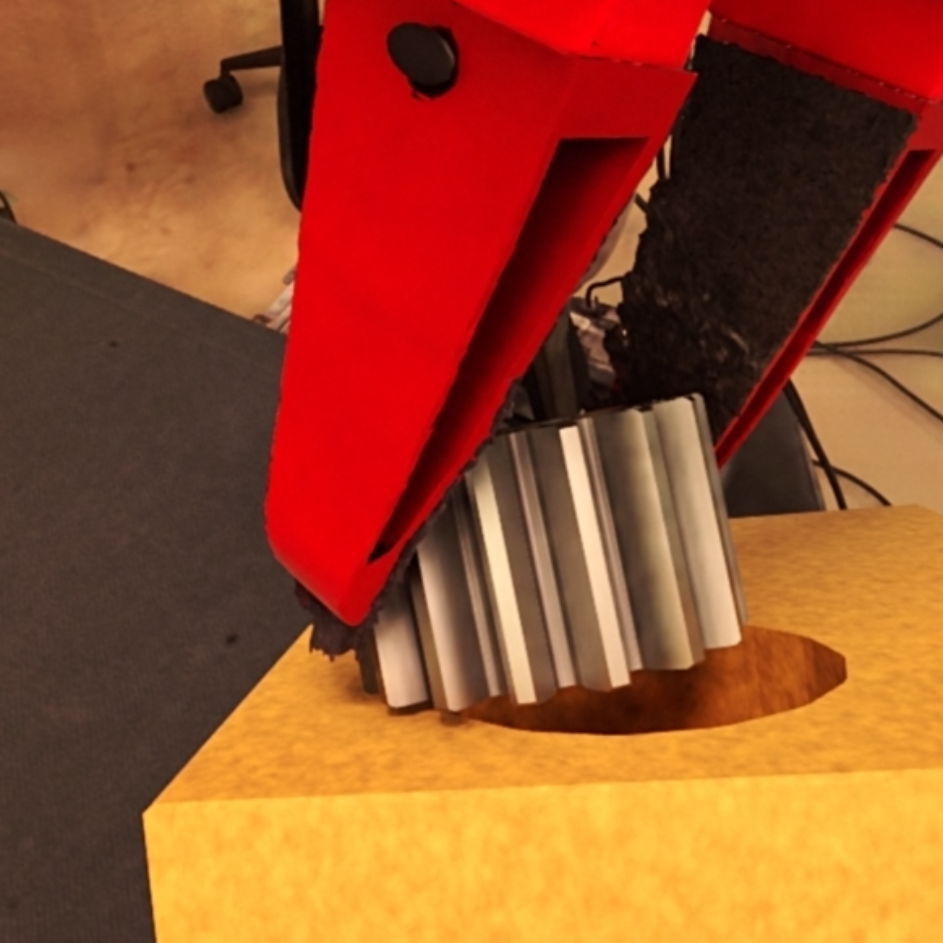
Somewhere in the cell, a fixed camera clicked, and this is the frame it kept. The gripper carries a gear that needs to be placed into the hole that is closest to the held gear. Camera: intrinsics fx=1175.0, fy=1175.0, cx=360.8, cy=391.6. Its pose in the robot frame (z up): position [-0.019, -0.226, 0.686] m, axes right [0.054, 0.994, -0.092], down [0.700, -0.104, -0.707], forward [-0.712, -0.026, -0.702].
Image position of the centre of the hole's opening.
(629, 668)

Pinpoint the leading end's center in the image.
(553, 653)

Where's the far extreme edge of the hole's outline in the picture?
(619, 622)

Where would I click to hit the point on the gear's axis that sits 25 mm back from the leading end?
(507, 432)

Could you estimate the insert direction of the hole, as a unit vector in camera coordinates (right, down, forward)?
[0.10, 0.99, 0.02]

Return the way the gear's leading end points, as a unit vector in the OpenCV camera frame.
[0.20, 0.98, -0.04]

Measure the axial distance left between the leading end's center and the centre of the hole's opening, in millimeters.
2.4 mm

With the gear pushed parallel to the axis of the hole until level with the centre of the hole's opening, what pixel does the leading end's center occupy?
(555, 675)

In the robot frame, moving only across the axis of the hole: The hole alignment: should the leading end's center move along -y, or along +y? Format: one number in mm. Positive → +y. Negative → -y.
8.1

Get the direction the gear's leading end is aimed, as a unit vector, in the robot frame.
[0.72, 0.09, -0.69]

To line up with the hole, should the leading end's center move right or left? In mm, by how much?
Right, 8.1 mm

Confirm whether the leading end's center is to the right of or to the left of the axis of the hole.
Left

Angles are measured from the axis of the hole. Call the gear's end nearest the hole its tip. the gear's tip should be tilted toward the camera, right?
no

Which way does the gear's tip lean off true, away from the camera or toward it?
Toward

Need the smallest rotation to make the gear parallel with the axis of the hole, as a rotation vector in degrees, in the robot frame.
[-4, 3, -4]

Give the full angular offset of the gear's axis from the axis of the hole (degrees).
6 deg
